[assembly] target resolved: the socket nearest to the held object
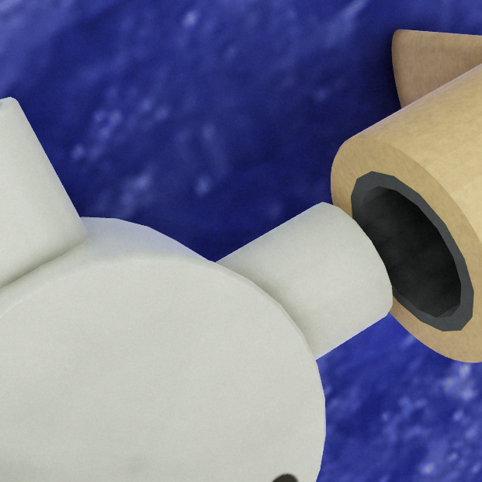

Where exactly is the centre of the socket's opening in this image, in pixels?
(408, 253)

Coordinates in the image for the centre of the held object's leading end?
(352, 258)

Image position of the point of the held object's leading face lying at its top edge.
(317, 203)

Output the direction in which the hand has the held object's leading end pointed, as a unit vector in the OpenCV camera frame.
[0.85, -0.50, 0.14]

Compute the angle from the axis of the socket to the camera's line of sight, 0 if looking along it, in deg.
64

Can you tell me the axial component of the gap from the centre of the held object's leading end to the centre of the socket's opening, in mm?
3.1

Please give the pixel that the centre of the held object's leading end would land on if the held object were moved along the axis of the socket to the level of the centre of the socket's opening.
(365, 250)

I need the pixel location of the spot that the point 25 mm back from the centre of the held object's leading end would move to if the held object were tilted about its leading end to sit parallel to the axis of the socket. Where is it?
(241, 324)

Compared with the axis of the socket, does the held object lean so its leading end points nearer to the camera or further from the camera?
nearer

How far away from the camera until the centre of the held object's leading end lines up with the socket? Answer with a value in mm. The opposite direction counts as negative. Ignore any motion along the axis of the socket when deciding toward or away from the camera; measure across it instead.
-14.1

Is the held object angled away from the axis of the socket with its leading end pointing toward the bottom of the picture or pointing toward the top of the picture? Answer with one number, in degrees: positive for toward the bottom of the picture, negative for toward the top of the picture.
0
